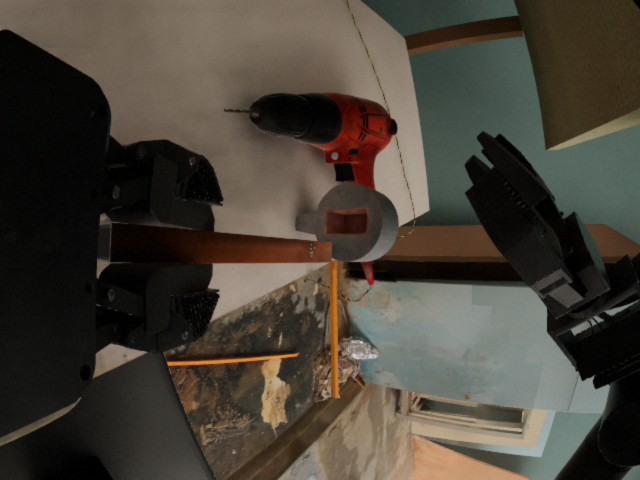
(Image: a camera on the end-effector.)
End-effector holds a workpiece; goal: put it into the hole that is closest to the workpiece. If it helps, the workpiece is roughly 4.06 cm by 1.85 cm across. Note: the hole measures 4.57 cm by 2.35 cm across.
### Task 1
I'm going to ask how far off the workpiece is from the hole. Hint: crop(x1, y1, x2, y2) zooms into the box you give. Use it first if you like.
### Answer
crop(140, 130, 380, 370)
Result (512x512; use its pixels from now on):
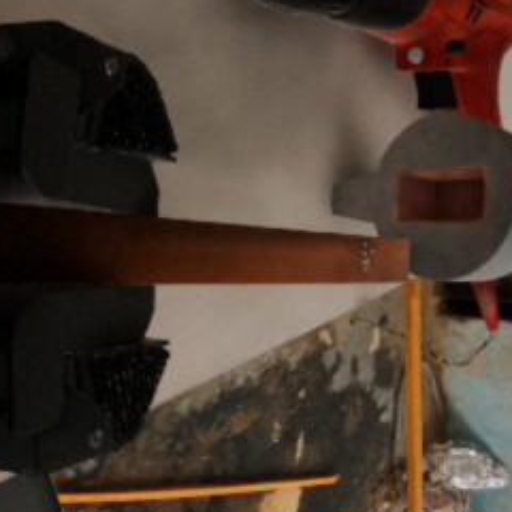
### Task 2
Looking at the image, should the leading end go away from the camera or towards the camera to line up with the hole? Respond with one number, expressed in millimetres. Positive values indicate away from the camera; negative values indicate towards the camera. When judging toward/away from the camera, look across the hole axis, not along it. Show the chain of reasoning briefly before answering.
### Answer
Leading end at (370, 260), hole at (439, 195)
Gap along the axis ≈ 26.4 mm
Pushed straight in, it lands at (403, 261)
Its miss has a component of 29.1 px away from the camera
Scale that way ≈ 1.81 px/mm
Offset = 29.1 / 1.81 = 16.1 mm
Final answer: -16.1
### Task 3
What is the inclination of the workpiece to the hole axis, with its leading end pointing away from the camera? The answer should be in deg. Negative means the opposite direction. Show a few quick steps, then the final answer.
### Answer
If it were straight, the workpiece would be seen about 37° from end-on
It's seen about 34° from end-on
Its tail end leans 37 - 34 = 3° towards the camera, so its leading end points away from the camera
Final answer: 3
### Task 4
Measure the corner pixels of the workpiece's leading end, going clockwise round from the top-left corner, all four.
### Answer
(334, 239), (410, 239), (408, 283), (333, 279)
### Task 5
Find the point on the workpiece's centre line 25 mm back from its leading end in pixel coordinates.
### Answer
(336, 259)
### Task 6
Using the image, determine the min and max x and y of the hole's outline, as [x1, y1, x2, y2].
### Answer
[397, 167, 484, 221]
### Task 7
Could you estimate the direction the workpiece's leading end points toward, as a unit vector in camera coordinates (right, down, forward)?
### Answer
[0.54, 0.05, 0.84]
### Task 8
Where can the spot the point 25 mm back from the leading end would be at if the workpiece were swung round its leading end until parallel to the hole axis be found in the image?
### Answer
(333, 259)
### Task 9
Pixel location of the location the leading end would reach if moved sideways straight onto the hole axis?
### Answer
(407, 189)
